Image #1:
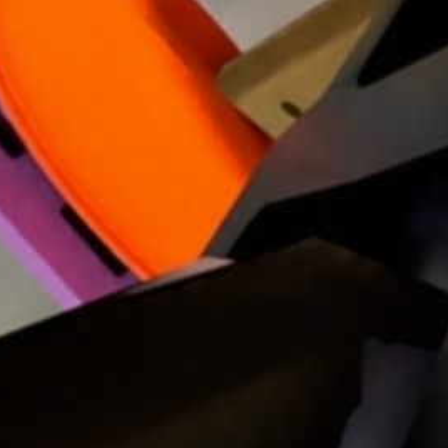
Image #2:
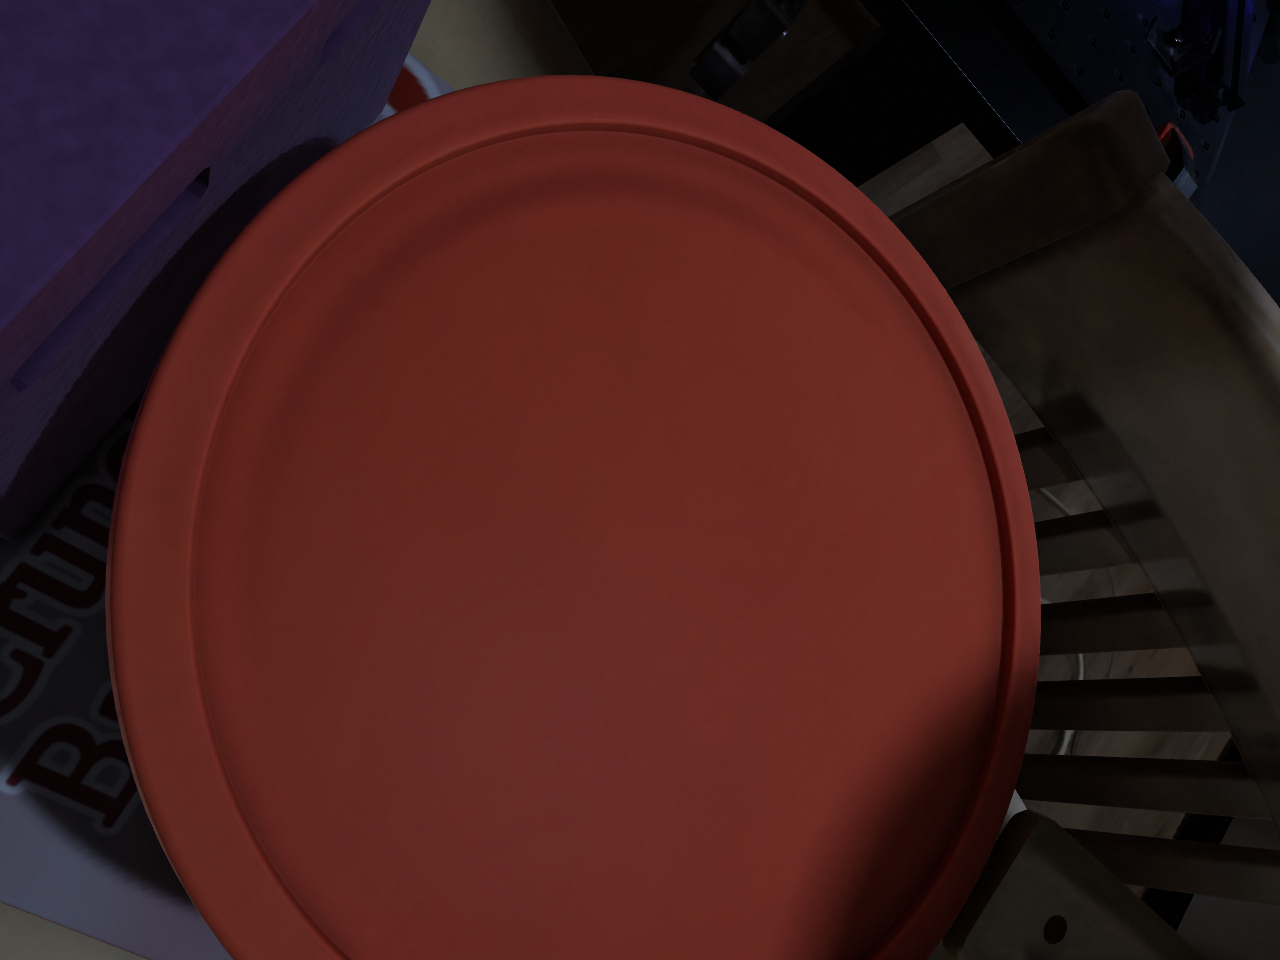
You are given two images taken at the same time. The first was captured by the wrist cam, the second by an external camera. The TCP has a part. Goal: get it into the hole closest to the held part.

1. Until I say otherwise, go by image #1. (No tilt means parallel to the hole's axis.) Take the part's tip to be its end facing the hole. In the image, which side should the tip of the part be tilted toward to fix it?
Right
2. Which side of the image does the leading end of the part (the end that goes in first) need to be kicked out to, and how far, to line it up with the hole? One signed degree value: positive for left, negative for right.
-1.6°
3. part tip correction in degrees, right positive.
1.6
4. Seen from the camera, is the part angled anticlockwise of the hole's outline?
Yes
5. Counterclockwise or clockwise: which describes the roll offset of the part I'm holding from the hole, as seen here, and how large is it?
Counterclockwise, 12.3°.
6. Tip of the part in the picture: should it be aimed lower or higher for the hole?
lower
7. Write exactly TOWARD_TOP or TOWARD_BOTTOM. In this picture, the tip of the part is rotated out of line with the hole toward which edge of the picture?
TOWARD_TOP
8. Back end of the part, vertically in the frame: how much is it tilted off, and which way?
3.9°, down
